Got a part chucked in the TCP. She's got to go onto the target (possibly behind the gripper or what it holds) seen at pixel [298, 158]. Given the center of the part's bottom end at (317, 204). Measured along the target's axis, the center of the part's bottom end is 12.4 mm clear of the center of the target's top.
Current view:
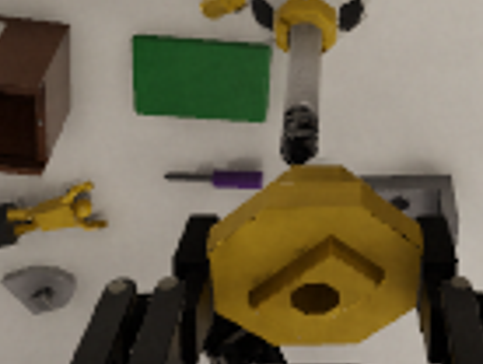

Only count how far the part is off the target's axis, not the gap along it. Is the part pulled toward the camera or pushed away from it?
pushed

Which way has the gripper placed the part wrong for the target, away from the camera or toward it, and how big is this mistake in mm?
Away from the camera, 3.0 mm.

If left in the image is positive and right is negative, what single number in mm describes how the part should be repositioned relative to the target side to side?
+5.4 mm

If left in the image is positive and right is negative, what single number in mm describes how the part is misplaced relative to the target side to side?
-5.4 mm

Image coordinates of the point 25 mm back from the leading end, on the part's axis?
(315, 293)

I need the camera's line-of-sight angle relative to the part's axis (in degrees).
48.3°

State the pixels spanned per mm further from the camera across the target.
2.7

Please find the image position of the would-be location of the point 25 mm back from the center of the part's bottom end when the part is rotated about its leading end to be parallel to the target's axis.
(315, 294)

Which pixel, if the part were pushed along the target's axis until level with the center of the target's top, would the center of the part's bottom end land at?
(318, 167)
